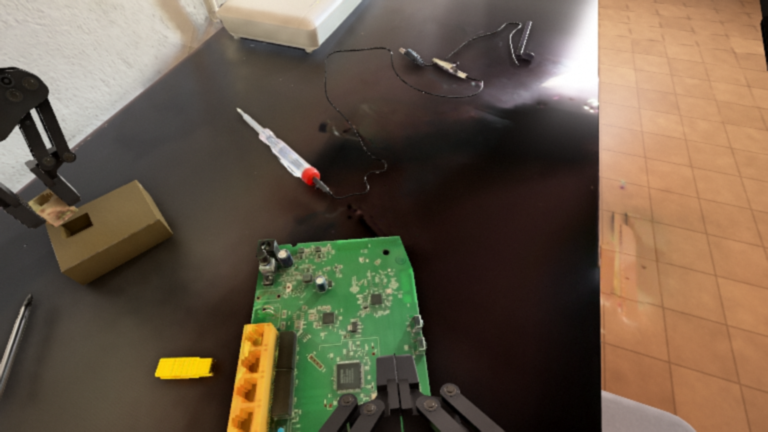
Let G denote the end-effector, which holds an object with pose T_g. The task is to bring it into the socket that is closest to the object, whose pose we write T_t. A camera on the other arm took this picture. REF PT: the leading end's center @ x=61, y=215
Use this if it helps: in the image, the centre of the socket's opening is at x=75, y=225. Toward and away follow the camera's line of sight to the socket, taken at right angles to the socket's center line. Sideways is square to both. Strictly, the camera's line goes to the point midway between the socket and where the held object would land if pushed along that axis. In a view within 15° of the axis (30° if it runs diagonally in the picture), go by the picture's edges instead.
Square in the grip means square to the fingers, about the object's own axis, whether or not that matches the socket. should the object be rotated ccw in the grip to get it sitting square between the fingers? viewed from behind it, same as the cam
no

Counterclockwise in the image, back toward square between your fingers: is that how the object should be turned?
No

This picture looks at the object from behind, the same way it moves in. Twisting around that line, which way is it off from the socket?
Counterclockwise.

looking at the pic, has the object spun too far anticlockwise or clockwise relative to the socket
anticlockwise

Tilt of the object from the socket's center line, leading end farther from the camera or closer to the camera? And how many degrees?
Closer, 2°

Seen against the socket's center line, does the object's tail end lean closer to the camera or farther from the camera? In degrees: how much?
Farther, 2°
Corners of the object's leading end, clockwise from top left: x=43, y=220, x=66, y=203, x=78, y=210, x=55, y=227
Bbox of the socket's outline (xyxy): [60, 212, 92, 239]
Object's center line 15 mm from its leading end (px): x=43, y=201
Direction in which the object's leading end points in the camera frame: [0.04, 0.61, 0.79]
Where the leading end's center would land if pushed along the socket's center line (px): x=75, y=226
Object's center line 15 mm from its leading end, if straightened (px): x=43, y=201
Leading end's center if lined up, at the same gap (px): x=61, y=214
